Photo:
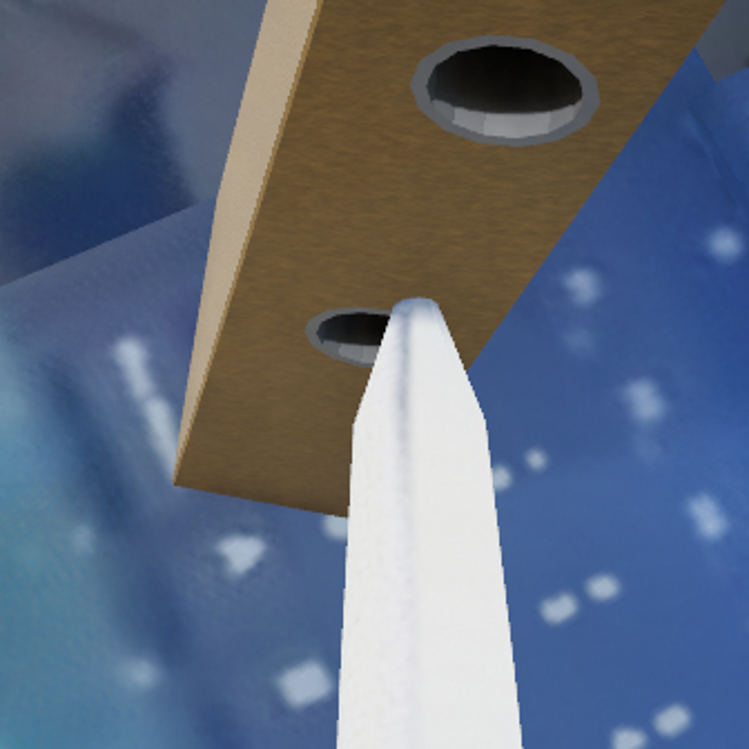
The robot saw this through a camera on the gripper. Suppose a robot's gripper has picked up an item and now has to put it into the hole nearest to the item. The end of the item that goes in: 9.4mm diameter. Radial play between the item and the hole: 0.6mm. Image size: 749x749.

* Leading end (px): (416, 308)
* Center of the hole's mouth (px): (504, 93)
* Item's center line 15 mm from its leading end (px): (422, 526)
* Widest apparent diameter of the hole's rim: 158 px
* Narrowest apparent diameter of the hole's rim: 90 px
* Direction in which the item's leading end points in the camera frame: [-0.02, -0.97, 0.23]
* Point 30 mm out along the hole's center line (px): (453, 516)
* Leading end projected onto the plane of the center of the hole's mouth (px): (444, 89)
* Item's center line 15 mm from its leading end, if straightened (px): (387, 525)

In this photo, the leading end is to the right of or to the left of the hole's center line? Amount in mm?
4.1 mm left

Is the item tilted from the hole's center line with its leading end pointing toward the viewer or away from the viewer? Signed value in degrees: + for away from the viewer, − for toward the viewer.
1

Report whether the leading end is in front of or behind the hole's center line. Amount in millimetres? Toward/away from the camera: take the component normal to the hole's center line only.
0.3 mm behind

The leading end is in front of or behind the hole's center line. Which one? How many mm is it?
0.3 mm behind

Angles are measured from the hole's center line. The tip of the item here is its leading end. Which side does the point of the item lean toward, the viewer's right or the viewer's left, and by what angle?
The viewer's left, 8°

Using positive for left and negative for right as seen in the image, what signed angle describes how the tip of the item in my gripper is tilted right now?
8°
